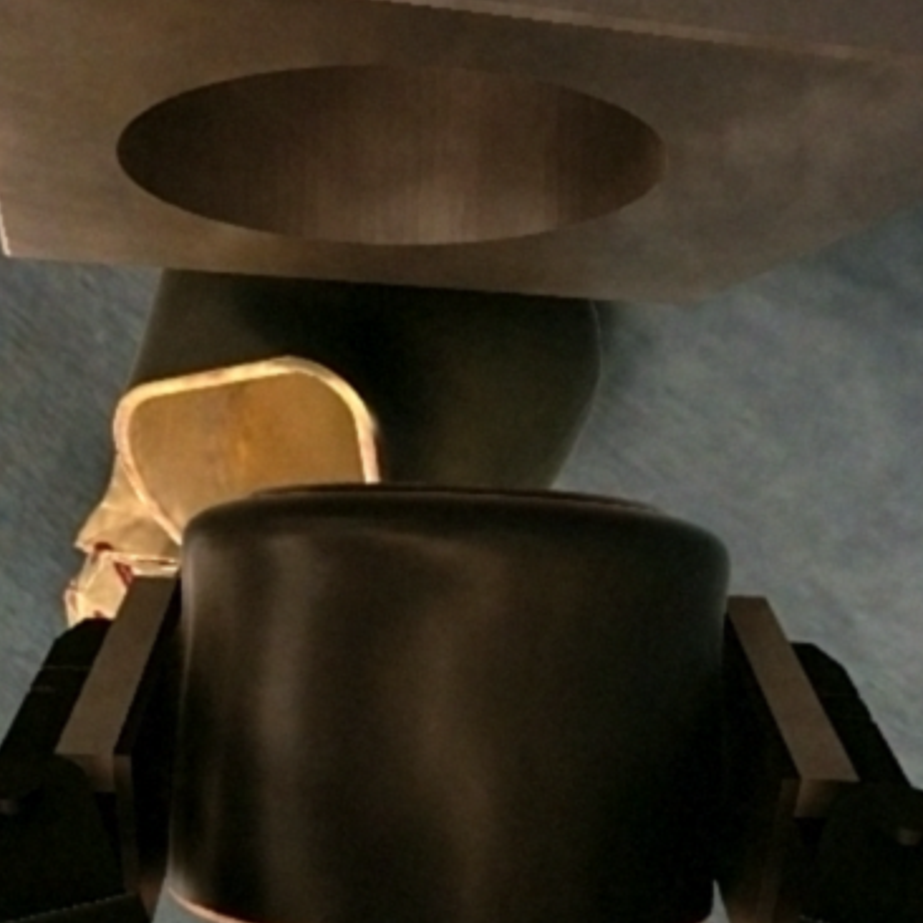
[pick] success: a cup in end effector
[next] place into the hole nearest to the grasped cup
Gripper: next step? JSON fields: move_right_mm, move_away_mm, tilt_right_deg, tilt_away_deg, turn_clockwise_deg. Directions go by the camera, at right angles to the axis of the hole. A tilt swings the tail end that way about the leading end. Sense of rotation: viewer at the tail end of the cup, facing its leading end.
{"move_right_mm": -7.3, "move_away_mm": 0.4, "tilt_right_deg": 2, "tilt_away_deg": 2, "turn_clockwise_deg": 0}
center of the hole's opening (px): (391, 173)
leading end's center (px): (455, 505)
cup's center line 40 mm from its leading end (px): (439, 884)
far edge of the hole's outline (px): (396, 244)
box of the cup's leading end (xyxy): [221, 478, 695, 524]
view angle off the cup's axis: 85°
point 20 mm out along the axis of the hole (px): (388, 359)
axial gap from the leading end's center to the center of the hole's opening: 35 mm
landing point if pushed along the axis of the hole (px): (460, 172)
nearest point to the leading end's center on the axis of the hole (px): (386, 504)
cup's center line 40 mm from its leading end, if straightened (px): (448, 882)
